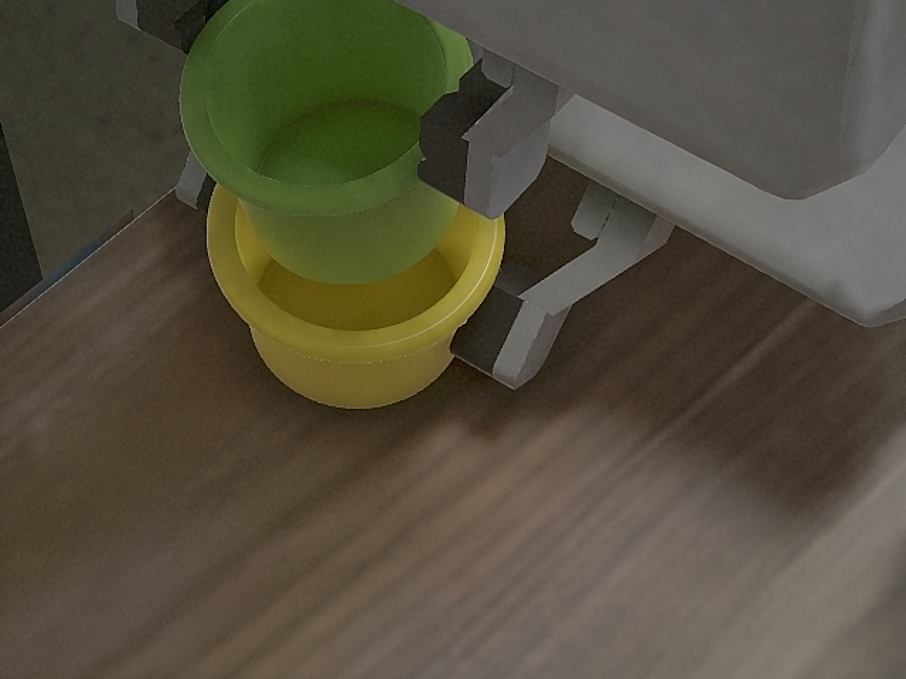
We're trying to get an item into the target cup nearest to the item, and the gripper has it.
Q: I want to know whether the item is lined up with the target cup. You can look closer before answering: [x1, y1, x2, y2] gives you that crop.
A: [100, 0, 600, 500]
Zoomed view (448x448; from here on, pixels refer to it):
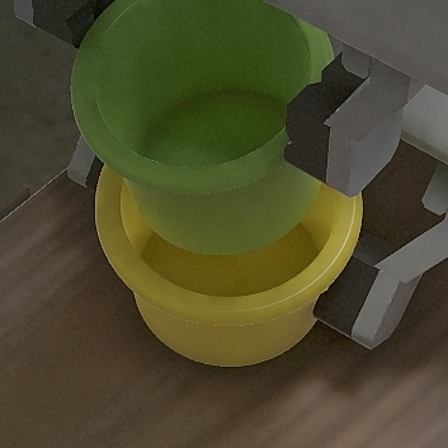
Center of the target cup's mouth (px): (228, 199)
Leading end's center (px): (227, 171)
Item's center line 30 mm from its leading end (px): (206, 92)
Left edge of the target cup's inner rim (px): (119, 203)
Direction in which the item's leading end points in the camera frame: [0.10, 0.46, 0.88]
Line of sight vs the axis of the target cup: 29°
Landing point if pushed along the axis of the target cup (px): (227, 182)

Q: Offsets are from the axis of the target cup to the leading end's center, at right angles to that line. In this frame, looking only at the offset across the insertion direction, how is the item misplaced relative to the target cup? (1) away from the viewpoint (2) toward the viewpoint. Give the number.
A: 1

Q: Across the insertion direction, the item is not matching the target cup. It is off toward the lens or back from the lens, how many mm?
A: Back from the lens, 4.0 mm.

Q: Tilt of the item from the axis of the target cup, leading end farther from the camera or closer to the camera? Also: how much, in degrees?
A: Closer, 1°
